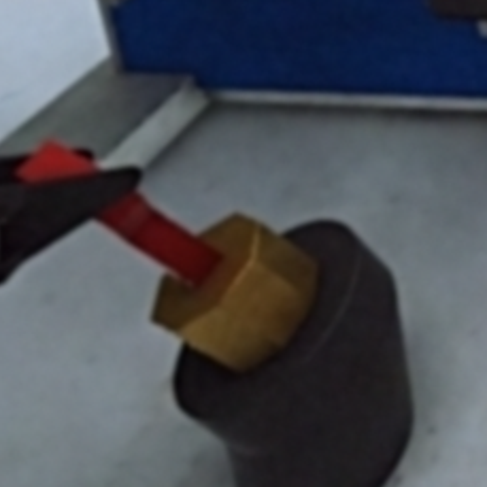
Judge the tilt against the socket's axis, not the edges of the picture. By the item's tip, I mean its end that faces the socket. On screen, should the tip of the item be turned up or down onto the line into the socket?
down
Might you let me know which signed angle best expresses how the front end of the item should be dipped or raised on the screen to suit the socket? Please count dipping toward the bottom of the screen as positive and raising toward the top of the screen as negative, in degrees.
+5°
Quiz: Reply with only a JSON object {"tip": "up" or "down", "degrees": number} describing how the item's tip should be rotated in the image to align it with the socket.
{"tip": "down", "degrees": 5}
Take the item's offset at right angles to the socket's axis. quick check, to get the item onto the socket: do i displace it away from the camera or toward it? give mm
away from the camera, 4 mm
